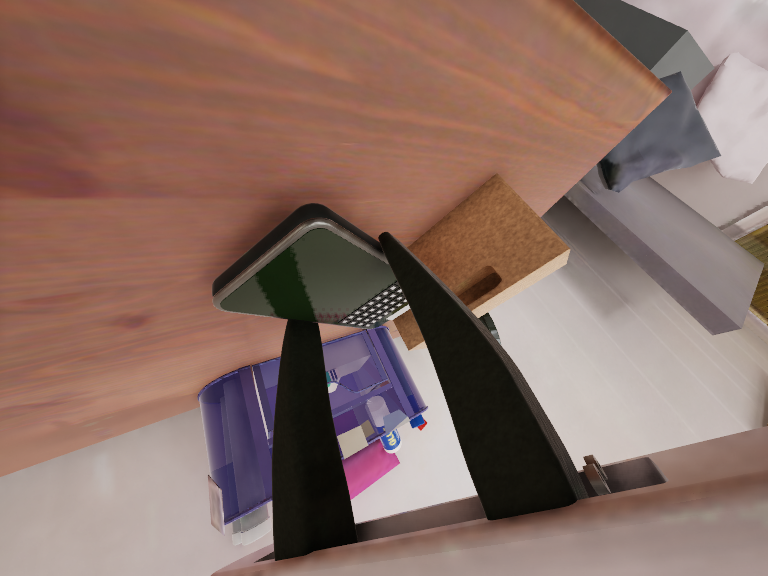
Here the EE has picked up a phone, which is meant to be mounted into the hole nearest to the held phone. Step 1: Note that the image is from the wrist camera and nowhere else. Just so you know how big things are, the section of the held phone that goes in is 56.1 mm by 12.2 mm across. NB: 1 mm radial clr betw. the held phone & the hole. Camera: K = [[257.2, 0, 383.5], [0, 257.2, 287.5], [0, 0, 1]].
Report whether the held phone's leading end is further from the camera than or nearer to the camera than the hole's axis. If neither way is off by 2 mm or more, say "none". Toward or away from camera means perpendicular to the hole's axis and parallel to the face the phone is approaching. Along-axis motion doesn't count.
Further
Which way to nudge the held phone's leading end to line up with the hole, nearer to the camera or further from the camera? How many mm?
Nearer, 31.6 mm
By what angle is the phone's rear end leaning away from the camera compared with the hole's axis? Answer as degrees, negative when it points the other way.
+5
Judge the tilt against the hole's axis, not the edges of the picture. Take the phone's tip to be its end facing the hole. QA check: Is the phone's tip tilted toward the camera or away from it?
The tip is tilted 5° toward the camera.
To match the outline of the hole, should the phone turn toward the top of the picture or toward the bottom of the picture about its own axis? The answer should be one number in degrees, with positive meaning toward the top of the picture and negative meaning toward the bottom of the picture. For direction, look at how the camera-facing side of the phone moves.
+3
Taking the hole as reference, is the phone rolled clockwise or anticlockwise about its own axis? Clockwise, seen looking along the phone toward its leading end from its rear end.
Clockwise
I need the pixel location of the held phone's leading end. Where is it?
(402, 304)
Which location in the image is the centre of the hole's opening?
(456, 299)
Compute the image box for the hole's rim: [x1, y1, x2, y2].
[417, 266, 500, 329]
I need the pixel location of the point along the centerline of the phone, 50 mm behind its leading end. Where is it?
(352, 289)
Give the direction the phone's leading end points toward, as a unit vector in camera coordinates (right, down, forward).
[0.58, 0.21, 0.78]
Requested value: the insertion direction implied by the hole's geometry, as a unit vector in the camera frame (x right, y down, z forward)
[0.54, 0.13, 0.83]
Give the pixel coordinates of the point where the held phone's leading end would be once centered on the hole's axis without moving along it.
(451, 298)
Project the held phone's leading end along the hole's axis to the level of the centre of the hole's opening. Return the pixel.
(409, 305)
